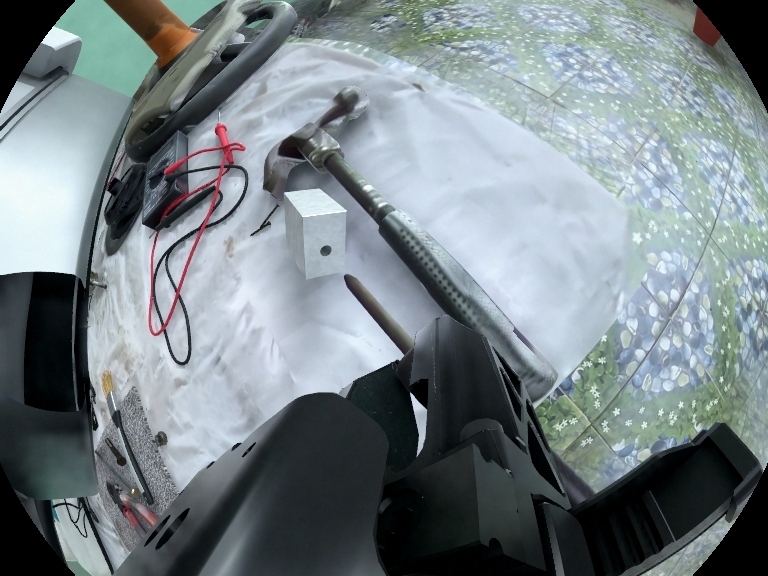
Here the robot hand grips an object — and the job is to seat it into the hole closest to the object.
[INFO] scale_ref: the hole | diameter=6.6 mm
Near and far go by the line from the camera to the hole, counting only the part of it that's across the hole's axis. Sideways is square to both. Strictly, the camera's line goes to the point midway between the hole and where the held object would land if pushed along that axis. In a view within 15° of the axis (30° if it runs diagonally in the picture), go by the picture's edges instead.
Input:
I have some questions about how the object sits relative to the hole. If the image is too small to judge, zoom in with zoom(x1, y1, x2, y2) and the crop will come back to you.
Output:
zoom(290, 220, 420, 350)
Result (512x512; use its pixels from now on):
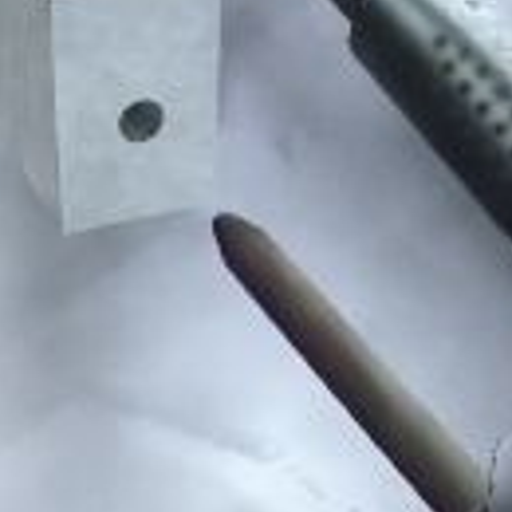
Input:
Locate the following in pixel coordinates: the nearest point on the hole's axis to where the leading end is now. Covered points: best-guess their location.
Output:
x=236, y=243
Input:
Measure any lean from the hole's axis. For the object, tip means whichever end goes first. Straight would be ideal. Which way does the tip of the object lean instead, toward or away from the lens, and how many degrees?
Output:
Toward the lens, 6°
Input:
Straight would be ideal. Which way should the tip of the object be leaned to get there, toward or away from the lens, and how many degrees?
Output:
Away from the lens, 6°
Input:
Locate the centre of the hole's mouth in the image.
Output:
x=141, y=121
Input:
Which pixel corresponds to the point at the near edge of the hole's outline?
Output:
x=129, y=105
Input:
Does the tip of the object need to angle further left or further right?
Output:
Further right
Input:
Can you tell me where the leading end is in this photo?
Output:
x=222, y=222
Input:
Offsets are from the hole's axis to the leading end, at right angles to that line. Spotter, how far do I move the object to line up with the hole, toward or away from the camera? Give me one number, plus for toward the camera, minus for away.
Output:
-3.8 mm
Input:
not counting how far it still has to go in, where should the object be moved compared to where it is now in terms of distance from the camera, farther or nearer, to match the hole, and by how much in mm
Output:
farther, 3.8 mm
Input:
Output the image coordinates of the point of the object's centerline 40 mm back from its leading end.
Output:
x=426, y=456
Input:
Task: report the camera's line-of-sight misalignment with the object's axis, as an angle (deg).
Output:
46°
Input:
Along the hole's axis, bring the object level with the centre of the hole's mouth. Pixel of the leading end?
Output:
x=128, y=102
